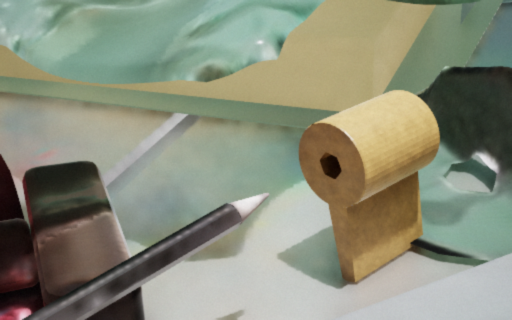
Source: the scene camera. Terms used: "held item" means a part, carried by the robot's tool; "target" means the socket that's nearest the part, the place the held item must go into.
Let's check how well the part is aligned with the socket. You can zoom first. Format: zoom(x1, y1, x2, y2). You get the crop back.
zoom(200, 90, 380, 270)
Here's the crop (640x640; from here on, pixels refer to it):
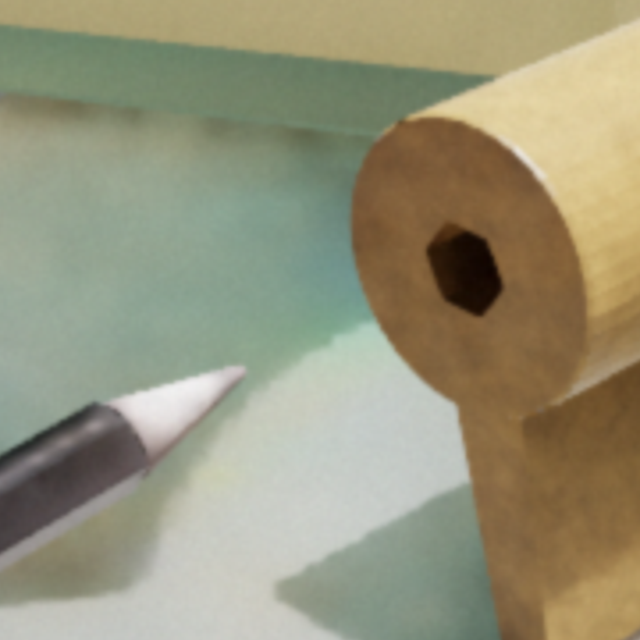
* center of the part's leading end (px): [242, 370]
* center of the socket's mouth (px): [464, 268]
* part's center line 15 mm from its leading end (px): [92, 457]
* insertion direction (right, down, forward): [0.73, -0.32, 0.60]
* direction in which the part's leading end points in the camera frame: [0.75, -0.41, 0.52]
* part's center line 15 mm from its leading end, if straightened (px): [95, 440]
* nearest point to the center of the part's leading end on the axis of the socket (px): [233, 378]
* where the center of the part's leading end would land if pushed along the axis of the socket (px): [473, 260]

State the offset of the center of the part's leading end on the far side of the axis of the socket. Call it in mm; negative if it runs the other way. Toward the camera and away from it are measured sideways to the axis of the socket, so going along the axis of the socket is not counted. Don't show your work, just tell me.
-2

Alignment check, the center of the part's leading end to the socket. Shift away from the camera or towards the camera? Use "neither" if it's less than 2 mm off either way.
neither

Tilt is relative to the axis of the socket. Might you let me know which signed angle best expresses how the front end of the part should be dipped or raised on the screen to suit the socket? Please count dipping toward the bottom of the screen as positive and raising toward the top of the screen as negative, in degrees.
+4°

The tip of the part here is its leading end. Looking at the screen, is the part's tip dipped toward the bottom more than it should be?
No

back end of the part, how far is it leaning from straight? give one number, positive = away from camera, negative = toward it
+6°

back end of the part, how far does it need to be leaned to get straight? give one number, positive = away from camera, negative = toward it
-6°
